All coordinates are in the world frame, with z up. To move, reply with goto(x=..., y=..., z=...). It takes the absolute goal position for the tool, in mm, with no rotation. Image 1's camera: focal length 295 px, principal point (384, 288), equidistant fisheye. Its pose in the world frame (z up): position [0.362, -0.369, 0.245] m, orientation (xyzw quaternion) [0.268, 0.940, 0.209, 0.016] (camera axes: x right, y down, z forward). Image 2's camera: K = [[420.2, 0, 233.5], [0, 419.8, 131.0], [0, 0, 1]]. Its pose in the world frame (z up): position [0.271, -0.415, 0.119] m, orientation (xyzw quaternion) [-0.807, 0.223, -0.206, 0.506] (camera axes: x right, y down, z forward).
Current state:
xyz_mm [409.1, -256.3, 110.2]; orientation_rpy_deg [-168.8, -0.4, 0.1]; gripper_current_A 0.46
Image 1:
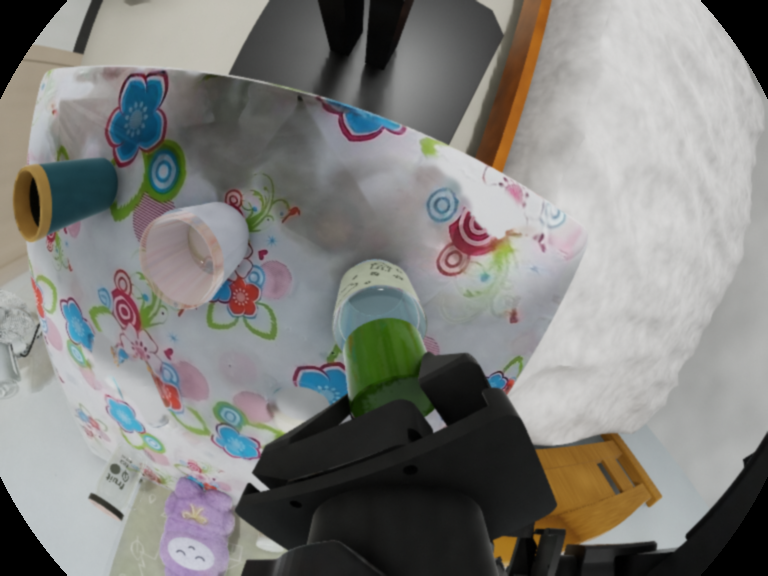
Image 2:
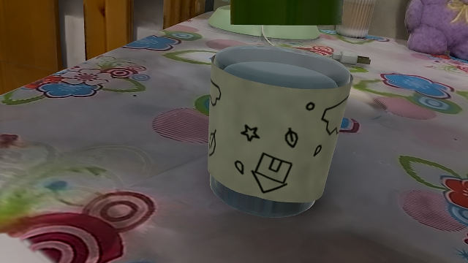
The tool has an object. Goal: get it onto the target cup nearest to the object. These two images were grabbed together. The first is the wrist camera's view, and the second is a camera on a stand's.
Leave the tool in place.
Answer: goto(x=409.1, y=-256.3, z=110.2)
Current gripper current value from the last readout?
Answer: 0.46 A
